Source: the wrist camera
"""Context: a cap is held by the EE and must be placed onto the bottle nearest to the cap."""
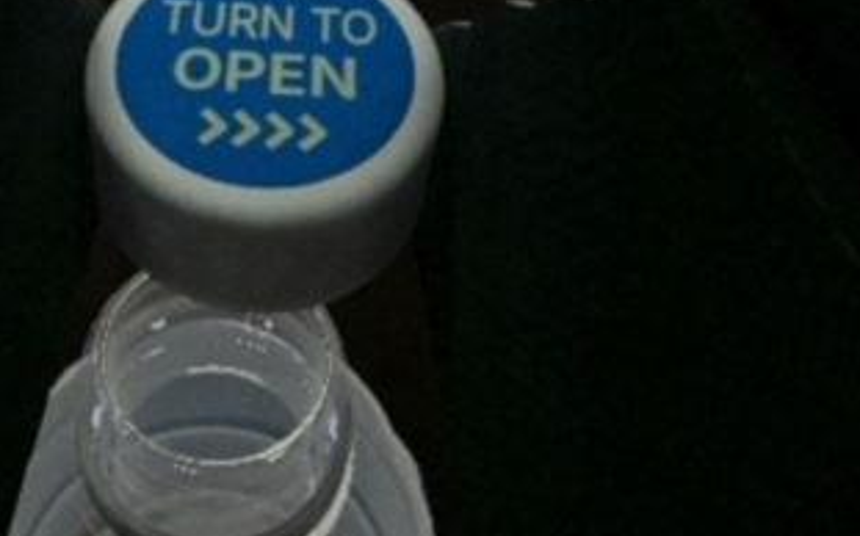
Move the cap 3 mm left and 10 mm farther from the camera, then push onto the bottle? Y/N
No. That move goes the wrong way. Swing the cap's upper end 5° farther from the camera, pivoting on its leading end. Move the cap 3 mm left and 10 mm closer to the camera. Then push it straight on.
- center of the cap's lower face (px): (259, 161)
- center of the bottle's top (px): (216, 349)
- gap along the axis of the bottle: 17 mm
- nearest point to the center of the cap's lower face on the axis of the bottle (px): (220, 250)
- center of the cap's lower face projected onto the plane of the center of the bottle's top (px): (251, 264)
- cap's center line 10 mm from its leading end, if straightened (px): (265, 89)
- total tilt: 5°
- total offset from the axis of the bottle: 11 mm
